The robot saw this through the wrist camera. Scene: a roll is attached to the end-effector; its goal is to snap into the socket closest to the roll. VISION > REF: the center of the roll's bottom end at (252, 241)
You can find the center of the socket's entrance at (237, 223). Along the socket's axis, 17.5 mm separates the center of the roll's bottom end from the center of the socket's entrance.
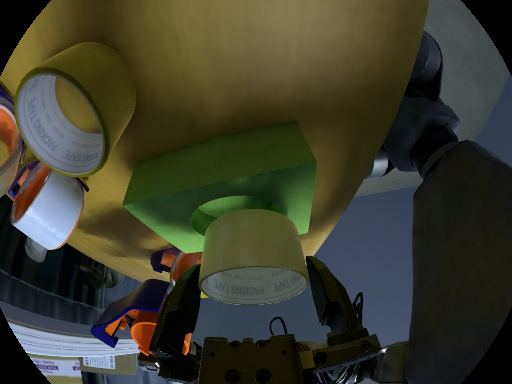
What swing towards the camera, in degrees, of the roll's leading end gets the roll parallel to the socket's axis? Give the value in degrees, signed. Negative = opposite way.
+13

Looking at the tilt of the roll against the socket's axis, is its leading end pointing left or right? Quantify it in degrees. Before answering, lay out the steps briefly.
Leading end at (252, 241)
30 mm back along its center line: (253, 272)
If it were straight, that would be at (256, 275)
The difference has a component of 2.9 px left
At about 1.28 px/mm, that's 2.9 / 1.28 = 2.3 mm
Its rear end leans asin(2.3 / 30) = 4° that way, so its leading end points right
Answer: Right, 4°

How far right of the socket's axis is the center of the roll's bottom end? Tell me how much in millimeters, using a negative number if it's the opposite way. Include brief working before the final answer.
Leading end at (252, 241), socket at (237, 223)
Gap along the axis ≈ 17.5 mm
Pushed straight in, it lands at (249, 223)
Its miss has a component of 12.7 px right
Scale that way ≈ 1.12 px/mm
Offset = 12.7 / 1.12 = 11.3 mm
Answer: +11.3
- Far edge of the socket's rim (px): (239, 240)
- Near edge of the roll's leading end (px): (251, 208)
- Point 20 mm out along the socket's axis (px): (238, 244)
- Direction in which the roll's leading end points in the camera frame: [-0.05, -0.64, 0.76]
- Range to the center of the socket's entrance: 17.1 cm
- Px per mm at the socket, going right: 1.1
